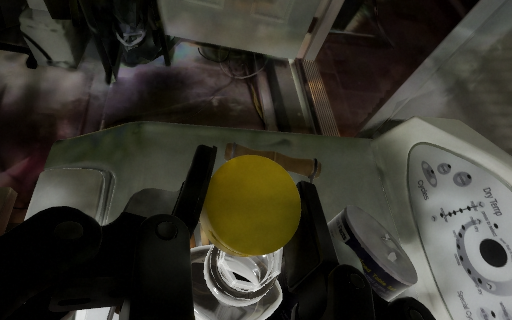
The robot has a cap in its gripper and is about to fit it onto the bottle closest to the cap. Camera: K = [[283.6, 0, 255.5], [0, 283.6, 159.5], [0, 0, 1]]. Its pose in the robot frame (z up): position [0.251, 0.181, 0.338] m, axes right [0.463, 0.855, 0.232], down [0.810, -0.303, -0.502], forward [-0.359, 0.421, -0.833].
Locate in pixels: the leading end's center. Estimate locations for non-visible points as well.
(243, 209)

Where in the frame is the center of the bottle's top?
(252, 253)

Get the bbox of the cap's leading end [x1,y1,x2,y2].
[198, 167, 283, 256]

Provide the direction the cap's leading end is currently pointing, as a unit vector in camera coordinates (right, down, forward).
[-0.33, 0.32, 0.89]

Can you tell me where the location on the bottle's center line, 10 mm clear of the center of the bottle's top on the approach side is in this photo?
(258, 247)

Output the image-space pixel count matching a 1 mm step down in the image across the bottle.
2.3

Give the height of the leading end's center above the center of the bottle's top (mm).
24.5 mm

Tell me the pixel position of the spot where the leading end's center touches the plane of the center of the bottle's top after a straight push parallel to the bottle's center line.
(232, 228)

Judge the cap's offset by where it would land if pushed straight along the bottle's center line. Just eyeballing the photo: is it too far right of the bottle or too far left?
It's too far left.

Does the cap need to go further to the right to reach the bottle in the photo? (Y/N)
Y

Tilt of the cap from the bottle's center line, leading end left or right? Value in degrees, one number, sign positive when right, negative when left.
-6

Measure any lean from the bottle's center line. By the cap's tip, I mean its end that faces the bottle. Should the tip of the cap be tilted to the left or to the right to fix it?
The tip should be tilted to the right.

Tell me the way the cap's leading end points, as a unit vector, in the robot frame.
[-0.21, 0.00, -0.98]

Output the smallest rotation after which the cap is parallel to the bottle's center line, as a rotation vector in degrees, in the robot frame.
[0, -12, 0]

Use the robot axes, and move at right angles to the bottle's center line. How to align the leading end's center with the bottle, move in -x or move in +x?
+x

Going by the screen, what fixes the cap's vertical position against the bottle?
Bring it lower

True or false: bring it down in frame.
True

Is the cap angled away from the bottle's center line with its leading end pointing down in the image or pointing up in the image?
Up

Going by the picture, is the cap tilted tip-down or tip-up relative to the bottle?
tip-up
